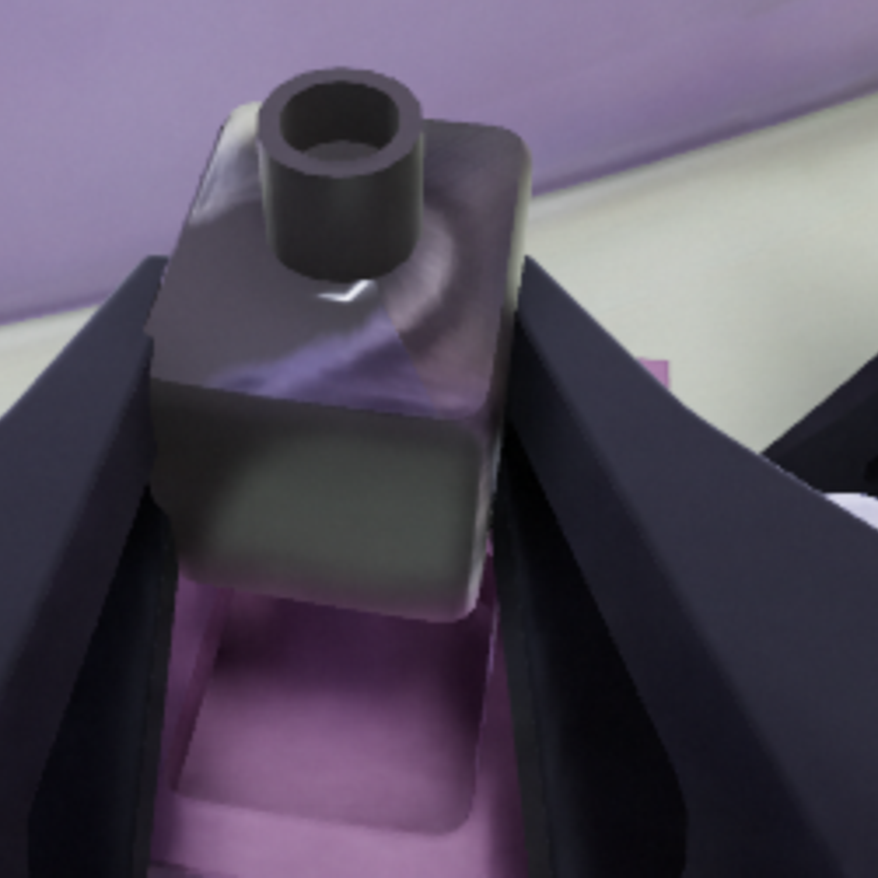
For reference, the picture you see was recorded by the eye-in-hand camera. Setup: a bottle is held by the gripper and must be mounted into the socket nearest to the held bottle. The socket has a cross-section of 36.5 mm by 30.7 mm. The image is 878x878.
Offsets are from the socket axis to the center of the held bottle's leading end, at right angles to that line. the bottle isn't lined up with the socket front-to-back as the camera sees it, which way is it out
back, away from the camera
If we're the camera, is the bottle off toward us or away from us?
away from us
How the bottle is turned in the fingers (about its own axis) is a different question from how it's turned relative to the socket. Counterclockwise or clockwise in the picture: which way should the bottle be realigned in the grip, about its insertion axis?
counterclockwise
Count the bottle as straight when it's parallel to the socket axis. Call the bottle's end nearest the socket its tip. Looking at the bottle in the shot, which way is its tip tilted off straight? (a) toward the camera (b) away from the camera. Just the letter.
b
